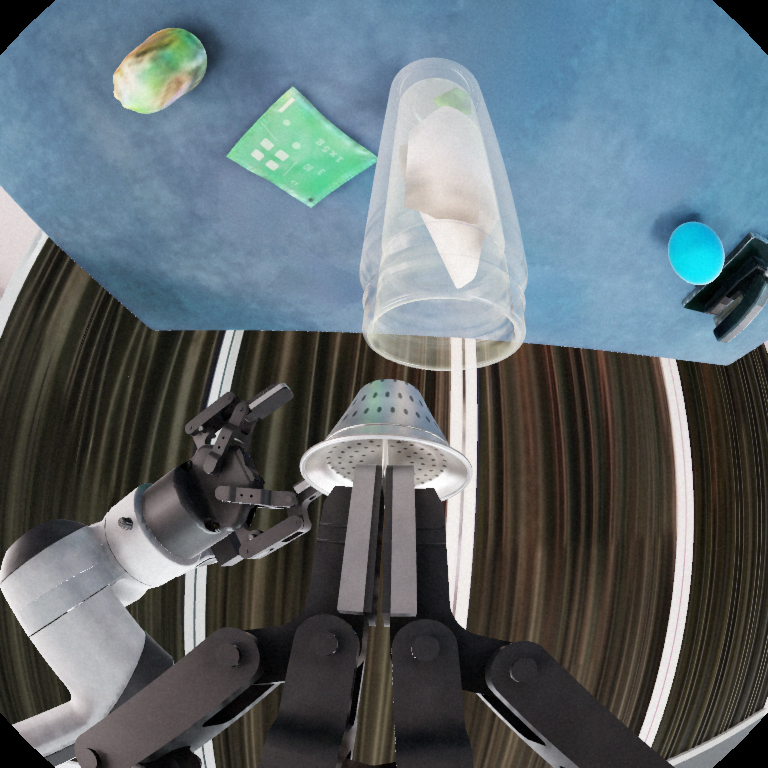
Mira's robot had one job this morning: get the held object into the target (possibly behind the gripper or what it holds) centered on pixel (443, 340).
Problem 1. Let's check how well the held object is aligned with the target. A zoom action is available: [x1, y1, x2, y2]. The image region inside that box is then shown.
[140, 220, 510, 590]
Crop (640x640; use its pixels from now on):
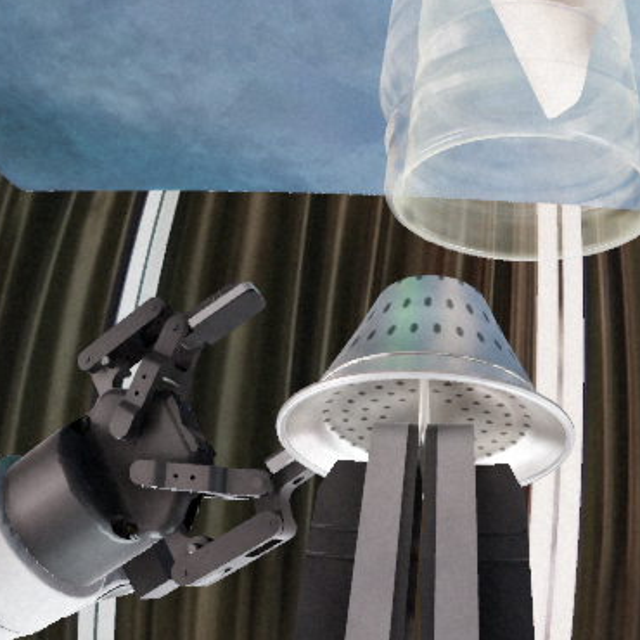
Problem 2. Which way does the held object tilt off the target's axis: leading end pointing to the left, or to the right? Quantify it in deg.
left, 3°
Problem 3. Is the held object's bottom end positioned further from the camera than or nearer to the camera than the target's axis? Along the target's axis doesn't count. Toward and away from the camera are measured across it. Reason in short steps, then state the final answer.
Leading end at [431, 310], target at [525, 208]
Gap along the axis ≈ 22.3 mm
Pushed straight in, it lands at [440, 201]
Its miss has a component of 3.7 px nearer to the camera
Scale that way ≈ 2.4 px/mm
Offset = 3.7 / 2.4 = 1.5 mm
=> nearer
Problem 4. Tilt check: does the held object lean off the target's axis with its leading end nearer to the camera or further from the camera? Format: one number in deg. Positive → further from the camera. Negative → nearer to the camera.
19
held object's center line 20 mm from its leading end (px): [426, 409]
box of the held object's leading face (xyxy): [373, 272, 490, 343]
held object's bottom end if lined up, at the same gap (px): [523, 318]
